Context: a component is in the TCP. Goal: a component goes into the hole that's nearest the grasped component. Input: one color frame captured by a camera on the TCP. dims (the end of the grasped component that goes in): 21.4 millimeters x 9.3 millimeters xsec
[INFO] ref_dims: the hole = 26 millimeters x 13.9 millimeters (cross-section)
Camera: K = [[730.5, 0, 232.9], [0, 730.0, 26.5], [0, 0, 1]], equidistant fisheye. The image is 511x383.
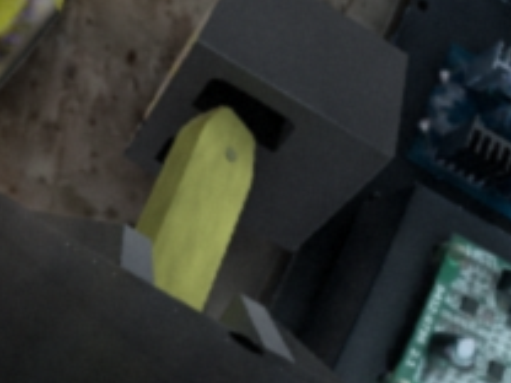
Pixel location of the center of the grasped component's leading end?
[230, 123]
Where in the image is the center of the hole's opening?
[244, 114]
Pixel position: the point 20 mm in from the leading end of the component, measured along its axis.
[207, 178]
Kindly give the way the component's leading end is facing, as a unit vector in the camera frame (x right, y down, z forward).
[0.29, -0.57, 0.77]
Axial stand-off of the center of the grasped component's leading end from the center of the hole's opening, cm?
0.29 cm
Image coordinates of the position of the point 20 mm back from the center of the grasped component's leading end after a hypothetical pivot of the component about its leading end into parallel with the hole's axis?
[208, 176]
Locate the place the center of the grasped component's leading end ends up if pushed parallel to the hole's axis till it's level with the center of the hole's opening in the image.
[233, 116]
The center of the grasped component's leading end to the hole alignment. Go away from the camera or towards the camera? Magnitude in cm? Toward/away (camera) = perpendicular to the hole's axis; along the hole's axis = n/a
towards, 0.22 cm
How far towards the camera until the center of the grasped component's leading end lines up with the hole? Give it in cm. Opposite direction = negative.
0.22
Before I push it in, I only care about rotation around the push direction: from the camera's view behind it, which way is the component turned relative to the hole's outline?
Clockwise
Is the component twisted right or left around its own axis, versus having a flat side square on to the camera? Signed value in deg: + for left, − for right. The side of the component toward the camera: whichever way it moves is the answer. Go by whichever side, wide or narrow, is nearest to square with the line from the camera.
-36
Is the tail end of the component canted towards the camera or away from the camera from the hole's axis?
away
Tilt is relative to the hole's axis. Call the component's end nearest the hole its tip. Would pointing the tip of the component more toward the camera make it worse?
Yes
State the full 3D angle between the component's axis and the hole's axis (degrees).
3°
